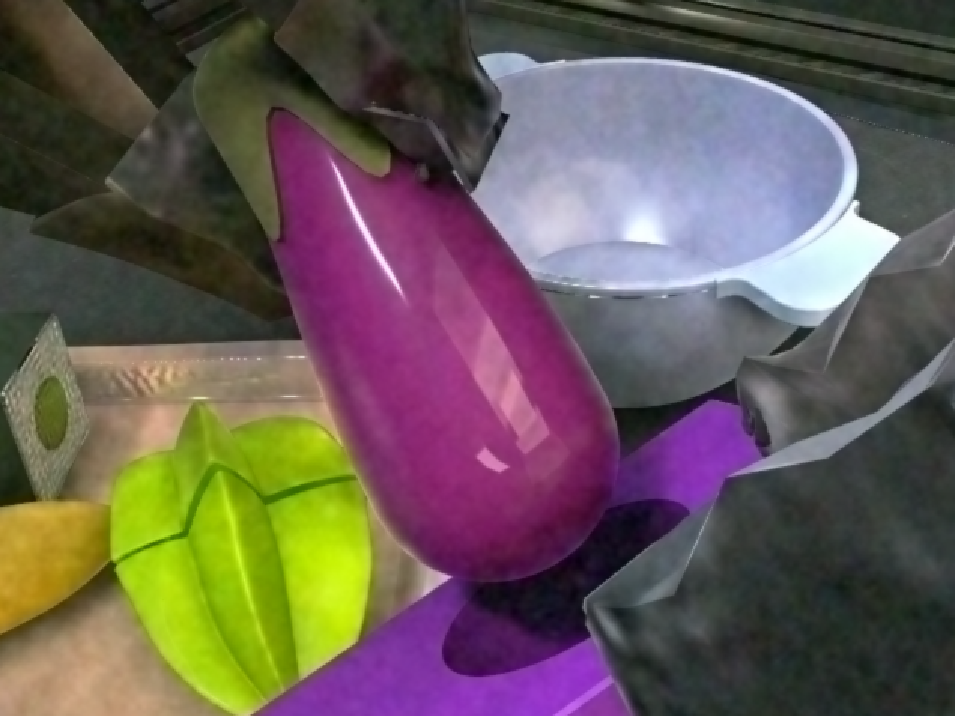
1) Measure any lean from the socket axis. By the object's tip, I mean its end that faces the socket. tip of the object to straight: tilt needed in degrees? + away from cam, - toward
+12°
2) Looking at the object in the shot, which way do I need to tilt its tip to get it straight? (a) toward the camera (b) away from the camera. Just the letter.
b
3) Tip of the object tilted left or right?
Left
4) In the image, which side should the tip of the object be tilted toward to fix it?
Right
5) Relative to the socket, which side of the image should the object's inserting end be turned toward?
Right
